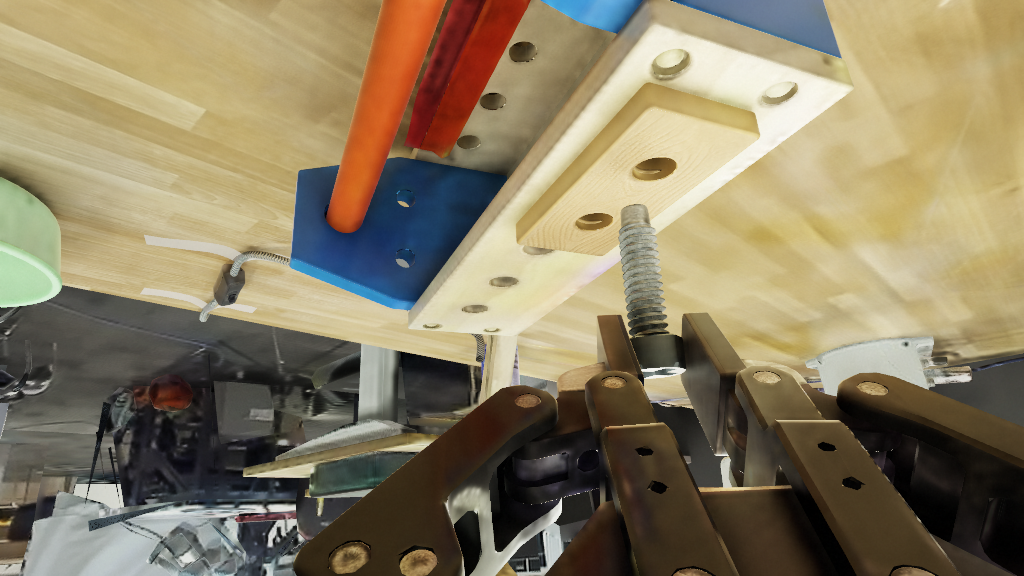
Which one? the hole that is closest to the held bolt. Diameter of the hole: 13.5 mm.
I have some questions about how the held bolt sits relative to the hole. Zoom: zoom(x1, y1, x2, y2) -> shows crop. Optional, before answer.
zoom(520, 100, 760, 340)
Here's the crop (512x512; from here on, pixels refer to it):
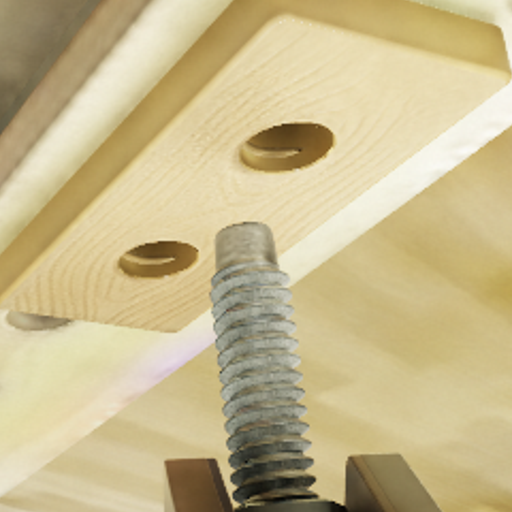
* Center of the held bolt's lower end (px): (242, 232)
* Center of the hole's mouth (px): (287, 149)
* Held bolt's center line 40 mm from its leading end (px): (276, 503)
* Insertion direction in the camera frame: [-0.06, -0.93, 0.36]
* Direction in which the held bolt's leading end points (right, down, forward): [-0.05, -0.95, 0.31]
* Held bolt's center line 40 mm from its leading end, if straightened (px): (281, 498)
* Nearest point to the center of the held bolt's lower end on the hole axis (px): (299, 223)
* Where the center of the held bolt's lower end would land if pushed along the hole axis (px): (231, 158)
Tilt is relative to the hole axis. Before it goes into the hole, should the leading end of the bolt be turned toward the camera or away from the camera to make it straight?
away
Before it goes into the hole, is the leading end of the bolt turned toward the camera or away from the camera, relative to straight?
toward
